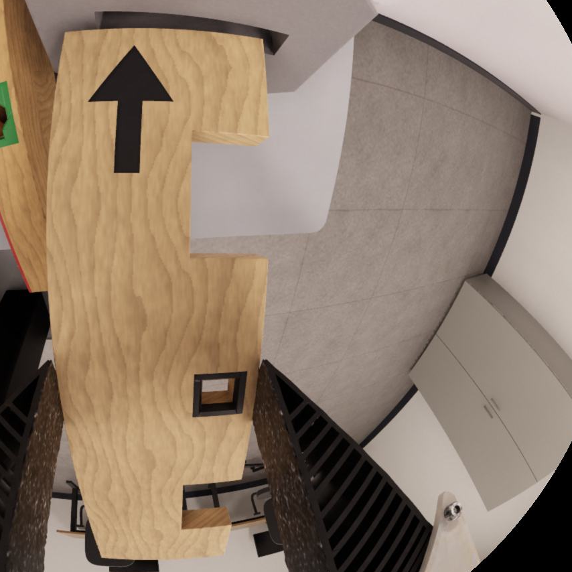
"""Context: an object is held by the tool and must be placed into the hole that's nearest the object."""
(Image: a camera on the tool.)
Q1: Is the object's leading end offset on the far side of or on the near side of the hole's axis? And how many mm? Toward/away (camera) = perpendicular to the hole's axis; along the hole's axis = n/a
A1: 0.7 mm to the near side

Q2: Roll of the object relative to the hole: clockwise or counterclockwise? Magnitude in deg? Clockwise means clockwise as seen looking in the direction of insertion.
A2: 3 degrees counterclockwise

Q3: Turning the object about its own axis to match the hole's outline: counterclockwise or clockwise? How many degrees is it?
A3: 3 degrees clockwise

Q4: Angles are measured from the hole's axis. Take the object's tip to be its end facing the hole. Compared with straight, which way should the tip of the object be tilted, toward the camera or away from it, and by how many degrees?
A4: Away from the camera, 5°

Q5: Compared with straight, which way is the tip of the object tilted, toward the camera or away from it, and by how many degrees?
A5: Toward the camera, 5°
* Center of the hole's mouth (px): (192, 29)
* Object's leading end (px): (163, 38)
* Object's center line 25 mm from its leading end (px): (161, 95)
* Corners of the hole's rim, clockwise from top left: (94, 11), (289, 35), (274, 55), (98, 37)
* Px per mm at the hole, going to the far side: 1.6
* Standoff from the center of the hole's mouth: 5.7 mm
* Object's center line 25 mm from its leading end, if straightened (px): (160, 93)
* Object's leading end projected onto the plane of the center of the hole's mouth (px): (164, 27)
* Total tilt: 5 degrees
